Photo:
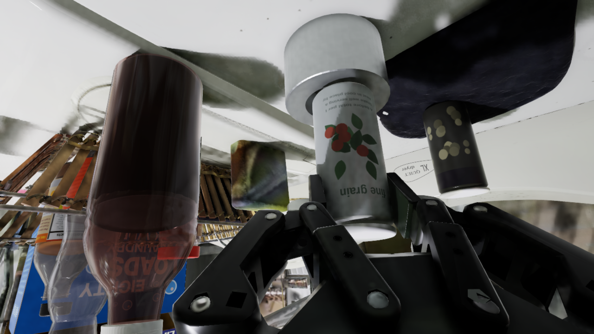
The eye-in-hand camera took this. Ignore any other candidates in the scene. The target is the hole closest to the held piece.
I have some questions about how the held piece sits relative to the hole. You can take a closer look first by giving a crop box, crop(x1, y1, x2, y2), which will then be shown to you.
crop(220, 20, 500, 300)
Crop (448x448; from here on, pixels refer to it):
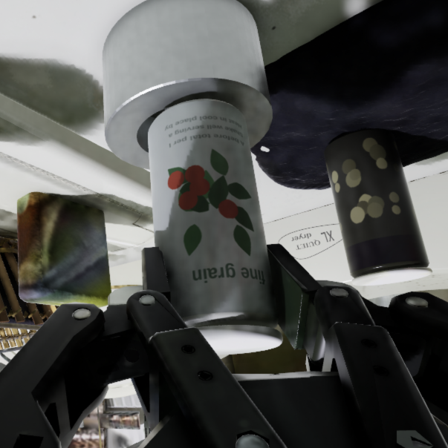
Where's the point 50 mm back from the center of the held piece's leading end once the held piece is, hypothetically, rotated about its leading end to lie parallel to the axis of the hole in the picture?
(208, 238)
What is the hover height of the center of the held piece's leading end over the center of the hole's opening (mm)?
3.6 mm
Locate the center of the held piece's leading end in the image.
(195, 128)
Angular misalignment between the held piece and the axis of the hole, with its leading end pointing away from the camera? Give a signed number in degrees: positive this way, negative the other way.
3.1
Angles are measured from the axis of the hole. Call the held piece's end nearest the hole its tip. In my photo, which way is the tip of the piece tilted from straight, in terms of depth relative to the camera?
Away from the camera
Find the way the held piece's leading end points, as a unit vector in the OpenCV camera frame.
[-0.02, -0.92, 0.38]
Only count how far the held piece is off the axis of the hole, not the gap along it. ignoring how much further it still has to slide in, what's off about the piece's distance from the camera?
it's too close
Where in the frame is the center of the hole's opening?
(187, 133)
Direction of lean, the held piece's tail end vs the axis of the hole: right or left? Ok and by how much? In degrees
left, 1.0 degrees
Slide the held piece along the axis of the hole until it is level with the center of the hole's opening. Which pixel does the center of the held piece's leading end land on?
(195, 121)
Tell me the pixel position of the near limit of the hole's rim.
(183, 103)
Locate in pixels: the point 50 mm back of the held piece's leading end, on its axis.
(206, 236)
